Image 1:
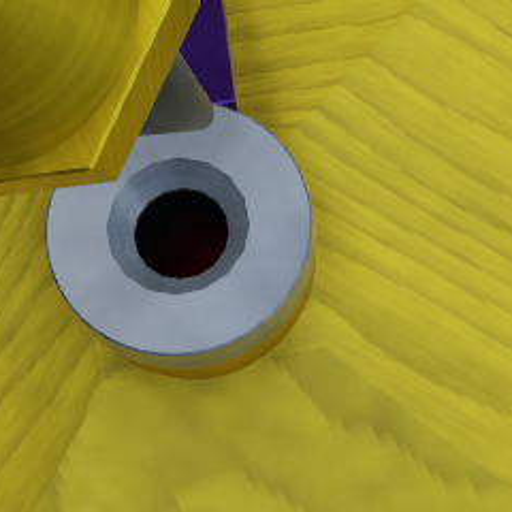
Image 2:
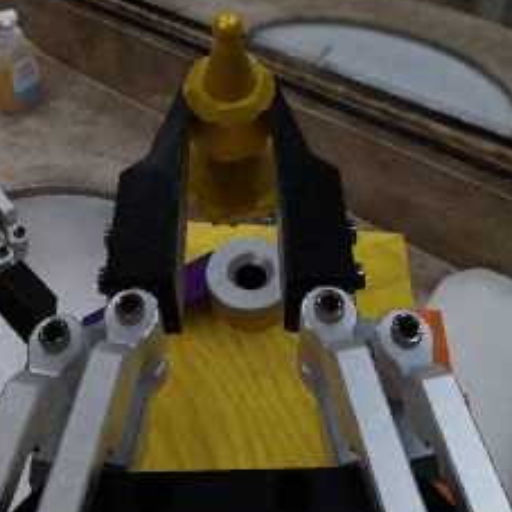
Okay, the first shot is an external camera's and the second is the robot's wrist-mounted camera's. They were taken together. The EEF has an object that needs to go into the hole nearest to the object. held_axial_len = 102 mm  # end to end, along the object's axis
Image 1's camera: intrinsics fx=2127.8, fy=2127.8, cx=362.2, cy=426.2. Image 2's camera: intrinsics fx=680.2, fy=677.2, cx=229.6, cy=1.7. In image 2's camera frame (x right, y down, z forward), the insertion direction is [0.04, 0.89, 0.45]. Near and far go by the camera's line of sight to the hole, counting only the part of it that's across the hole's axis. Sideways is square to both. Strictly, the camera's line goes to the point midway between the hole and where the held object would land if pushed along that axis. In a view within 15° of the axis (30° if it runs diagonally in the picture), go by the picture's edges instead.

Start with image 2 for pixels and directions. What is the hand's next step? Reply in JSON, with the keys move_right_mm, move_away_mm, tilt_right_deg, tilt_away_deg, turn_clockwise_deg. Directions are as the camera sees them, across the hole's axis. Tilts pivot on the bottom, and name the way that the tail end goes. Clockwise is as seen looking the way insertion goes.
{"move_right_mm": 5.2, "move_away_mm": -6.4, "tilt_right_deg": -1, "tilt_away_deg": 20, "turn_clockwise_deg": 0}
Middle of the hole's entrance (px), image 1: (177, 225)
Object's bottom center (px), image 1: (199, 114)
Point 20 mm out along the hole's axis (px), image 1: (148, 162)
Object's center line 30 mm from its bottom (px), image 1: (49, 38)
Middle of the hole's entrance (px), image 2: (250, 270)
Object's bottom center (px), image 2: (232, 222)
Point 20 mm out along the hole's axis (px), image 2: (249, 226)
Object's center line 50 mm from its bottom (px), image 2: (230, 142)
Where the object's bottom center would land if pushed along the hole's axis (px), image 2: (234, 256)
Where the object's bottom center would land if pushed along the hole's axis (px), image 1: (218, 166)

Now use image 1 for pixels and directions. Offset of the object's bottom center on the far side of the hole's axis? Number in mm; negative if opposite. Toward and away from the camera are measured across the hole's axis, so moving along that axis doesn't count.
4.7

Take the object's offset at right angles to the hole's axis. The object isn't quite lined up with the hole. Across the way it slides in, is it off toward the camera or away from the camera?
away
